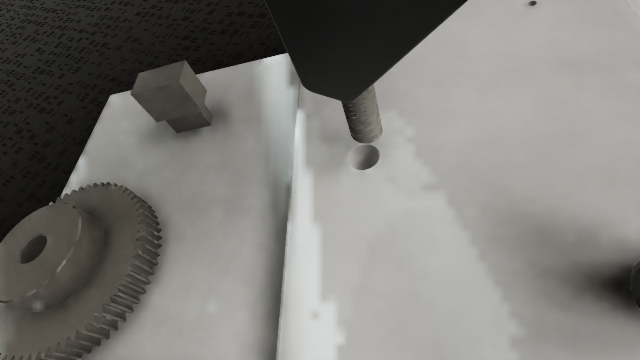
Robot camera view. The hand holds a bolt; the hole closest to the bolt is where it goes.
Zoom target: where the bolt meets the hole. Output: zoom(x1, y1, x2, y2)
zoom(320, 70, 440, 190)
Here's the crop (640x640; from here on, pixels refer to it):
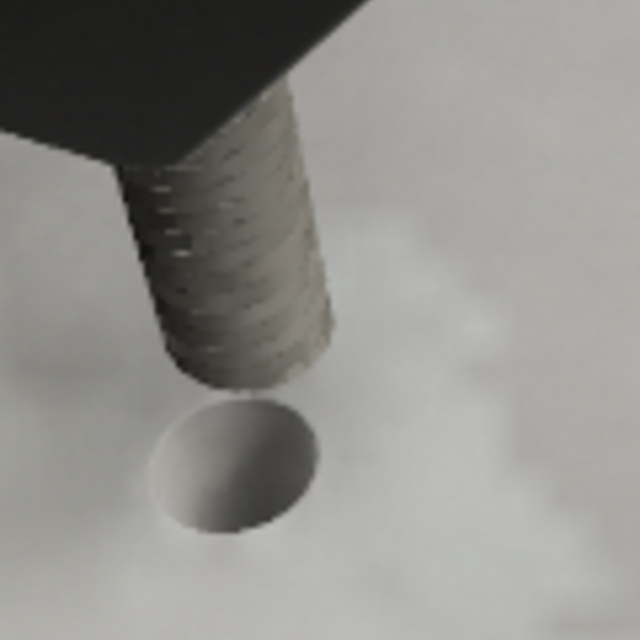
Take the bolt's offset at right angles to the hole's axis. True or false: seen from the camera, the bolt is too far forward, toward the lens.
True
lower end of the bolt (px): (249, 332)
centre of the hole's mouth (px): (232, 462)
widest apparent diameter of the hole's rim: 167 px
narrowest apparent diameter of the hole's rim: 127 px
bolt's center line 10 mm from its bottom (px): (213, 185)
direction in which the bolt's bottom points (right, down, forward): [0.26, 0.56, 0.79]
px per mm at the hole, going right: 18.6
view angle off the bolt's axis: 43°
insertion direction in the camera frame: [0.28, 0.55, 0.79]
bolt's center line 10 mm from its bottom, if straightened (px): (208, 188)
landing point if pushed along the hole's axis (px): (288, 471)
